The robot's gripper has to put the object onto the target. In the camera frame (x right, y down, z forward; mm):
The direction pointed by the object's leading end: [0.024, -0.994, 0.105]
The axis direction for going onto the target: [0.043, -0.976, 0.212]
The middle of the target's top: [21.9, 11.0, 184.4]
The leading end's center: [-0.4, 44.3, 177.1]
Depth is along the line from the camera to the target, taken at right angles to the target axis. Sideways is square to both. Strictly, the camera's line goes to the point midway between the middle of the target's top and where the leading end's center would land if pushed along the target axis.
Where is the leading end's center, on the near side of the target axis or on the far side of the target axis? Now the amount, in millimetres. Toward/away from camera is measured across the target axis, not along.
near side, 1.2 mm
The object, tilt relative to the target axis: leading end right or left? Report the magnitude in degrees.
left, 1°
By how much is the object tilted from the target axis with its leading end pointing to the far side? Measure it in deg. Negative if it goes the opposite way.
-6
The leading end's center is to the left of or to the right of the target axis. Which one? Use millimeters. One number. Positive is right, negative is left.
-20.7
